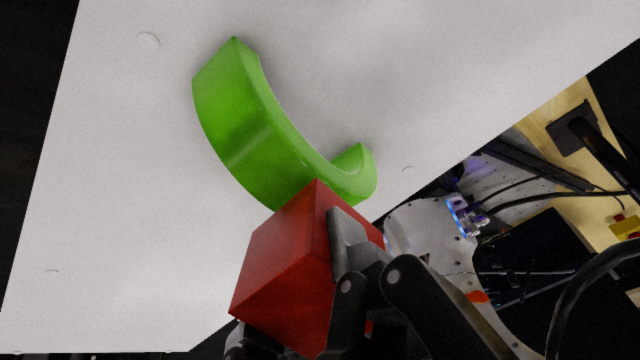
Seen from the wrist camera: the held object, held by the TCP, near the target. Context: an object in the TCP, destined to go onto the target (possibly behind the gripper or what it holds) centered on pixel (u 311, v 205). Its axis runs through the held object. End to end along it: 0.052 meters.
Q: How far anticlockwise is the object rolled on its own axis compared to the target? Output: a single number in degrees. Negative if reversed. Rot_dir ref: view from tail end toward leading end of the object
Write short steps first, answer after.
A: Across its leading end, its midline runs from (282, 205) to (348, 256)
Matched to the target, that would run from (284, 204) to (346, 257)
So it's rolled about 4° anticlockwise
Final answer: 4

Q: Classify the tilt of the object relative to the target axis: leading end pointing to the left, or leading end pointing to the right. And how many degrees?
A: Right, 8°

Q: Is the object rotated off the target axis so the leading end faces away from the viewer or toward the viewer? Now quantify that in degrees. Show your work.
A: If it were straight, the object would be seen about 61° from end-on
It's seen about 41° from end-on
Its tail end leans 61 - 41 = 20° toward the viewer, so its leading end points away from the viewer
Final answer: Away, 20°

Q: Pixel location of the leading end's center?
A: (317, 232)

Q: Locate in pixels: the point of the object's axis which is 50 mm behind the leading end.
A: (314, 312)

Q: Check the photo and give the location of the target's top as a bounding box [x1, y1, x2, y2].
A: [272, 179, 350, 226]

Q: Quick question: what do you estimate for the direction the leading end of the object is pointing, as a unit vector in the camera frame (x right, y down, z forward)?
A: [0.02, -0.53, 0.85]

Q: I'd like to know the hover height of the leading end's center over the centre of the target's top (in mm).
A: 19.5 mm

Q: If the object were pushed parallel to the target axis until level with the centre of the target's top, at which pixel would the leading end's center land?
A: (311, 203)

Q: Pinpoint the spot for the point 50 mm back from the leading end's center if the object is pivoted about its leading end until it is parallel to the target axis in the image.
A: (334, 328)

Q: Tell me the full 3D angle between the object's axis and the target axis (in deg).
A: 22°
